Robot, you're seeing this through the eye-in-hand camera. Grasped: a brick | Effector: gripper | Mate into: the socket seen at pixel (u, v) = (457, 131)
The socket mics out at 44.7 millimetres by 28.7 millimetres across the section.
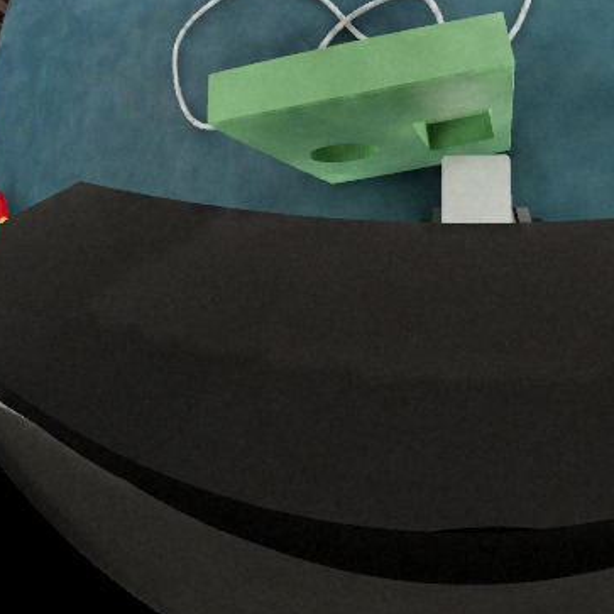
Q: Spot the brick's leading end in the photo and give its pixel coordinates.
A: (479, 165)
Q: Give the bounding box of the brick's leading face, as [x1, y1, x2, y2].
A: [441, 153, 510, 174]
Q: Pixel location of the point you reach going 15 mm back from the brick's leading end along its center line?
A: (479, 199)
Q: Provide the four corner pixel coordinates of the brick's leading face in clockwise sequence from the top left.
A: (441, 154), (509, 153), (510, 174), (454, 174)
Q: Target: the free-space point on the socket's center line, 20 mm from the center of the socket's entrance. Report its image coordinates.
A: (467, 181)
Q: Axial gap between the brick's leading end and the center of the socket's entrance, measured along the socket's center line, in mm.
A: 10 mm
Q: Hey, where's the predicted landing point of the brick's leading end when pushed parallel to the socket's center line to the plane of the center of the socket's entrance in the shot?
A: (474, 143)
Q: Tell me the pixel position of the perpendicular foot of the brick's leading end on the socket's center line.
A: (462, 156)
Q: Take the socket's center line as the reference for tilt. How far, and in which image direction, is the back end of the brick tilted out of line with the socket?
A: 11° to the left
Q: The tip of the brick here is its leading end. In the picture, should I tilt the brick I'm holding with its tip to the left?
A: Yes
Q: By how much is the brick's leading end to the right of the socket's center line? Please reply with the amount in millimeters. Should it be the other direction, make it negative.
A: 6
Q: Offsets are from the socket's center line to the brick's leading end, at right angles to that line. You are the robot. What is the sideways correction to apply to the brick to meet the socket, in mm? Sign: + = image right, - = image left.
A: -6 mm
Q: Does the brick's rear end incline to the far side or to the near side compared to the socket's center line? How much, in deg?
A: 1° to the near side
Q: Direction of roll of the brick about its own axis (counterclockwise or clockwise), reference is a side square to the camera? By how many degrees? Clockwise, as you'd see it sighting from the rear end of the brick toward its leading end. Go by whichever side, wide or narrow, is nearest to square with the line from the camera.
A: 4° counterclockwise
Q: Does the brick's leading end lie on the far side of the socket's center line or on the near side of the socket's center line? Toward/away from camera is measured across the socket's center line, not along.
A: far side
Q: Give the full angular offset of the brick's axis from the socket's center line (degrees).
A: 11
